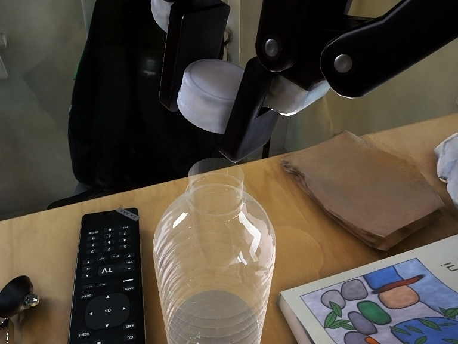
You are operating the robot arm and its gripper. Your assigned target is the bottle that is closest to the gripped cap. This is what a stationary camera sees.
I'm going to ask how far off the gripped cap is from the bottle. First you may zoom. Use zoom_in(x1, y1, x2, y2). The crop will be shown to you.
zoom_in(90, 70, 320, 300)
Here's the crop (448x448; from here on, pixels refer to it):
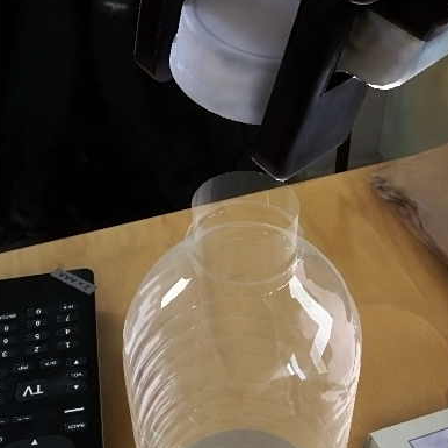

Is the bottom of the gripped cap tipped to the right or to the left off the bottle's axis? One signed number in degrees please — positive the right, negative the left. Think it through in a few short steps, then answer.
Bottom at (246, 74)
10 mm back along its center line: (258, 28)
If it were straight, that would be at (246, 23)
The difference has a component of 12.2 px to the right
At about 5.73 px/mm, that's 12.2 / 5.73 = 2.1 mm
Its back end leans asin(2.1 / 10) = 12° that way, so its bottom points to the left
Answer: -12

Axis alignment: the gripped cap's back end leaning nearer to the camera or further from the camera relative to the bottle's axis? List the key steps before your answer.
Bottom at (246, 74)
10 mm back along its center line: (258, 28)
If it were straight, that would be at (246, 23)
The difference has a component of 2.6 px nearer to the camera
At about 2.65 px/mm, that's 2.6 / 2.65 = 1.0 mm
Its back end leans asin(1.0 / 10) = 6° that way, so its bottom points further from the camera
Answer: nearer

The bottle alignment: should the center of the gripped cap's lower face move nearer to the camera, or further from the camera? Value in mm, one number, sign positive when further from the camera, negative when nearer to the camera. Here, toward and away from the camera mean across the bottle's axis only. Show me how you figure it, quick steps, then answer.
Bottom at (246, 74), bottle at (245, 236)
Gap along the axis ≈ 44.2 mm
Pushed straight on, it lands at (244, 247)
Its miss has a component of 10.4 px nearer to the camera
Scale that way ≈ 3.07 px/mm
Offset = 10.4 / 3.07 = 3.4 mm
Answer: 3.4

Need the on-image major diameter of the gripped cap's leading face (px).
154 px

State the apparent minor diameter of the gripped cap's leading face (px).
90 px

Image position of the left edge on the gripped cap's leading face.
(169, 59)

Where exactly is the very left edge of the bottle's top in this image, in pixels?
(184, 236)

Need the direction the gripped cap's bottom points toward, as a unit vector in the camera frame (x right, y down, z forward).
[-0.24, 0.68, 0.70]
